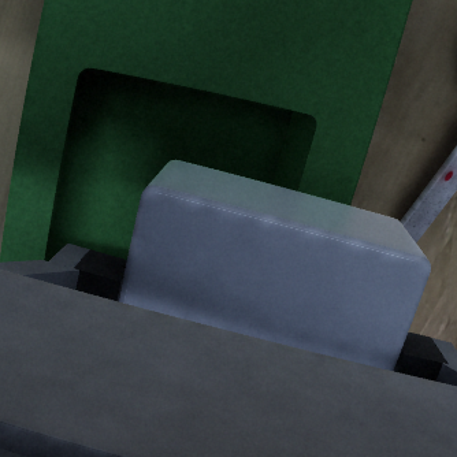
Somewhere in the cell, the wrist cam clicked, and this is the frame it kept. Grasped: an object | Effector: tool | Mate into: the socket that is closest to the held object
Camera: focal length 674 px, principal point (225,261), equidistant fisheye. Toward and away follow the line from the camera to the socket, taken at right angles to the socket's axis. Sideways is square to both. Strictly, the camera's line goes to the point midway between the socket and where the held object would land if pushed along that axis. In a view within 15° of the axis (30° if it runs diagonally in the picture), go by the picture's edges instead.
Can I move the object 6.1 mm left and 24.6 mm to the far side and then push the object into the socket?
Not yet. That move goes the wrong way. Tilt the object's rear end 12° right and 13° to the far side, pivoting on its leading end. Shift the object 6.1 mm left and 24.6 mm to the near side. Then slide it straight in.
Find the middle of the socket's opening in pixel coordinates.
(176,208)
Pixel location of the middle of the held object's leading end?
(256,300)
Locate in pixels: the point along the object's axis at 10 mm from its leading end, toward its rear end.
(255,317)
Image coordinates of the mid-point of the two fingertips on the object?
(253,325)
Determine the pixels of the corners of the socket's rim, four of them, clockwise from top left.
(80,65), (319,116), (256,326), (38,299)
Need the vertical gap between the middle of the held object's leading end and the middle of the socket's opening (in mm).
13.4
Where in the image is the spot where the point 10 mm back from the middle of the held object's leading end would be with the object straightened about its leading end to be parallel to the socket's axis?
(268,321)
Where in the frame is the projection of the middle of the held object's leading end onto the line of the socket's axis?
(186,228)
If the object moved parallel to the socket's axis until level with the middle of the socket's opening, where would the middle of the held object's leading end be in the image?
(241,276)
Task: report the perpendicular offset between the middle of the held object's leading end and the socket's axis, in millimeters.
25.3
